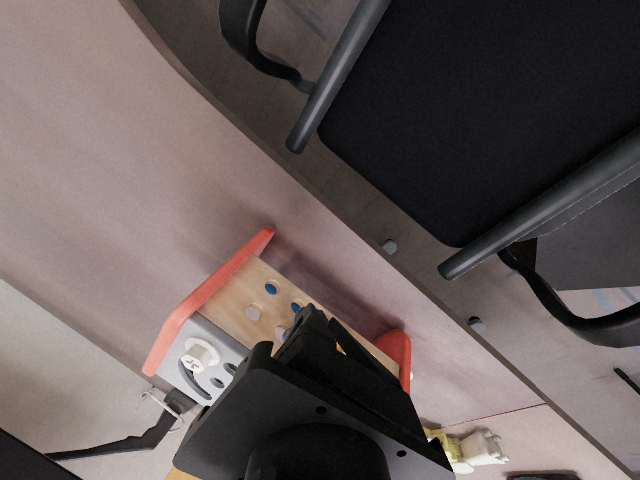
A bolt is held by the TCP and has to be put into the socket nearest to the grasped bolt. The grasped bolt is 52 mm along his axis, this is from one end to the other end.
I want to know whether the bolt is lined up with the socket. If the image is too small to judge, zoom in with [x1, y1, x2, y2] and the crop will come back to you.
[220, 290, 320, 390]
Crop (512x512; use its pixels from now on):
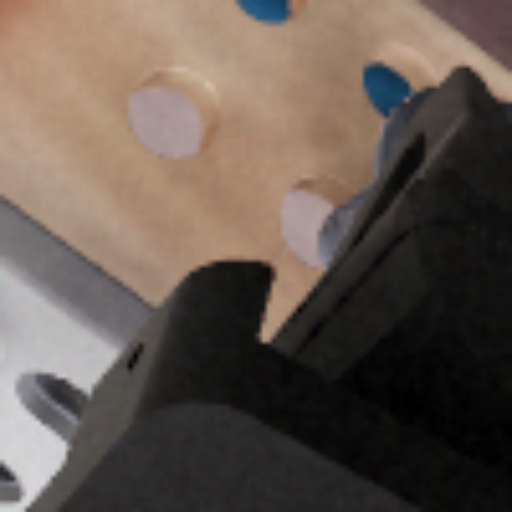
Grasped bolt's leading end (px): [350, 248]
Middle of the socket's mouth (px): [323, 221]
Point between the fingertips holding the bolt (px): [501, 132]
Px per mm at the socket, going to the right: 5.0
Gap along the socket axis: 0.6 mm
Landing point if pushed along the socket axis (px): [348, 249]

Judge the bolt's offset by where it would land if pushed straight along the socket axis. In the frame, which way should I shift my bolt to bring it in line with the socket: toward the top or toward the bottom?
top

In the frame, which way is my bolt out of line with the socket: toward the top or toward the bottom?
bottom

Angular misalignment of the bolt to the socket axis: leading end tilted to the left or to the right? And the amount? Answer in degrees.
Unclear from this view: somewhere between 9° left and 19° right. I'd look again from closer, or from another side.

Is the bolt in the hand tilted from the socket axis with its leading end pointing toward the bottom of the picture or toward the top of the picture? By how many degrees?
Can't tell exactly from this view: somewhere between 22° up and 6° down. A closer look or another angle would help.
